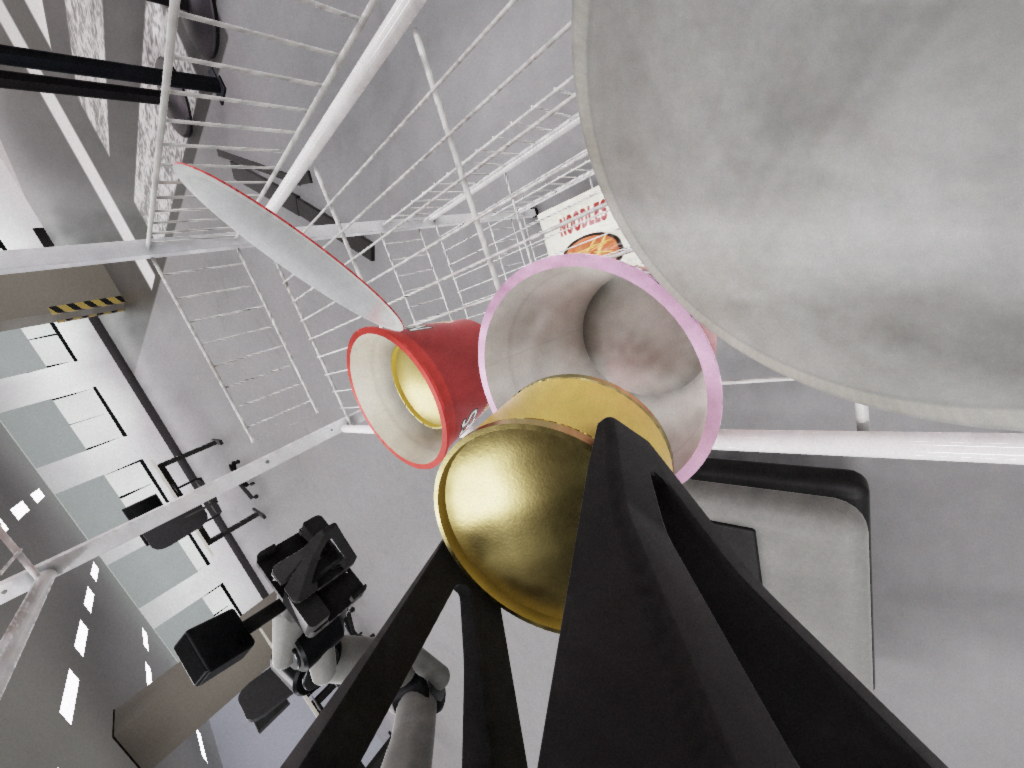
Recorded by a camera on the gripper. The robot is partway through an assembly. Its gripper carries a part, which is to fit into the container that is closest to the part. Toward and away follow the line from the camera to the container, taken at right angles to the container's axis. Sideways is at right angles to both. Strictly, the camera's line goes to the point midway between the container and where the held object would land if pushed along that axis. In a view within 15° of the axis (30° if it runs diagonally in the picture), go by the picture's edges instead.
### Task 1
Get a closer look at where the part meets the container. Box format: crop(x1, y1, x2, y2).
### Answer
crop(310, 140, 900, 730)
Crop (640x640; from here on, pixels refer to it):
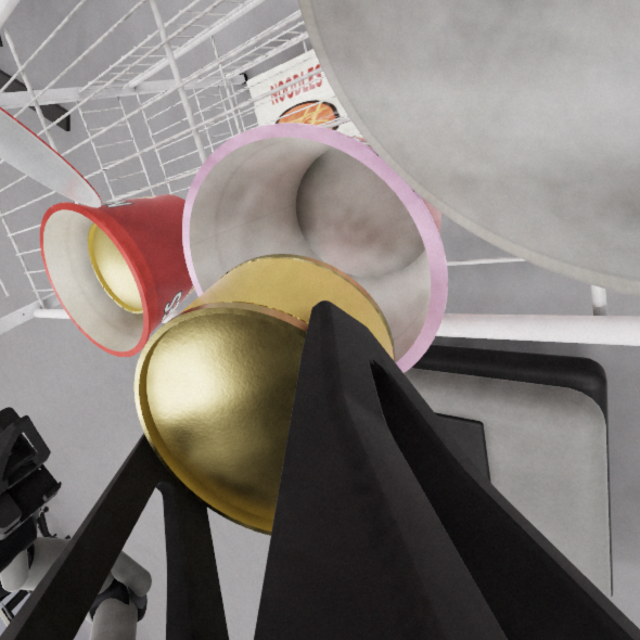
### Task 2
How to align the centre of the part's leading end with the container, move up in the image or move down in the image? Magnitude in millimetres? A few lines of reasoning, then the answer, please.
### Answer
Leading end at (288, 346), container at (287, 270)
Gap along the axis ≈ 13.8 mm
Pushed straight in, it lands at (307, 325)
Its miss has a component of 53.3 px down in the image
Scale that way ≈ 3.0 px/mm
Offset = 53.3 / 3.0 = 17.8 mm
So: up, 17.8 mm
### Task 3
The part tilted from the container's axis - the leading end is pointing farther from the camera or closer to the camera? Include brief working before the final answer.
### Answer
Leading end at (288, 346)
30 mm back along its center line: (259, 404)
If it were straight, that would be at (235, 406)
The difference has a component of 16.2 px closer to the camera
At about 2.22 px/mm, that's 16.2 / 2.22 = 7.3 mm
Its back end leans asin(7.3 / 30) = 14° that way, so its leading end points farther from the camera
So: farther
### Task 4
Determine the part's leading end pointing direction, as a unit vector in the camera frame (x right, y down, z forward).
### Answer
[0.40, -0.31, 0.86]
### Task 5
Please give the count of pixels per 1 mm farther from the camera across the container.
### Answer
2.4
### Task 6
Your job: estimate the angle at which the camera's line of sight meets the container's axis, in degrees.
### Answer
38°
